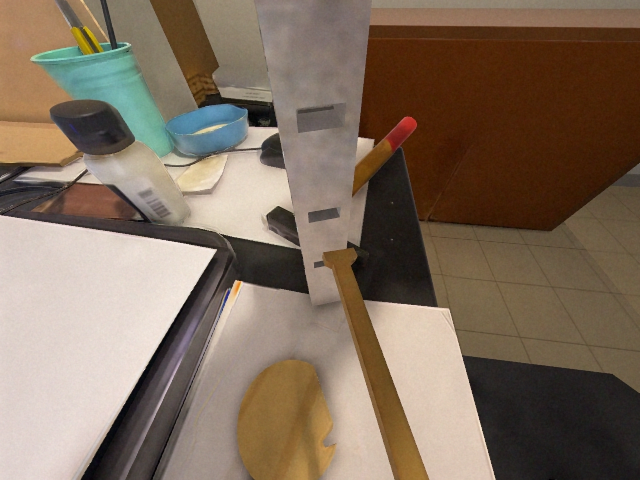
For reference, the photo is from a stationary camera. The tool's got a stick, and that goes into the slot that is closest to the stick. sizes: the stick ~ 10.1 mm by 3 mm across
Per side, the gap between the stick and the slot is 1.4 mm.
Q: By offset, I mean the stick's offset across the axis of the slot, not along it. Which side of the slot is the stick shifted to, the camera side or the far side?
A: The camera side, 4.4 mm.
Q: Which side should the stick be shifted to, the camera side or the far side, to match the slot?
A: The far side, 4.4 mm.
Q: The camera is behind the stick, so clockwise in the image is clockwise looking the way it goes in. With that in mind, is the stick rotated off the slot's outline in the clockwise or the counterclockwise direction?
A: It's rotated off in the clockwise direction.
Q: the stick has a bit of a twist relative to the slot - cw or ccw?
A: cw
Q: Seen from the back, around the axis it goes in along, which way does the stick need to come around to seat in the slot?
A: Counterclockwise
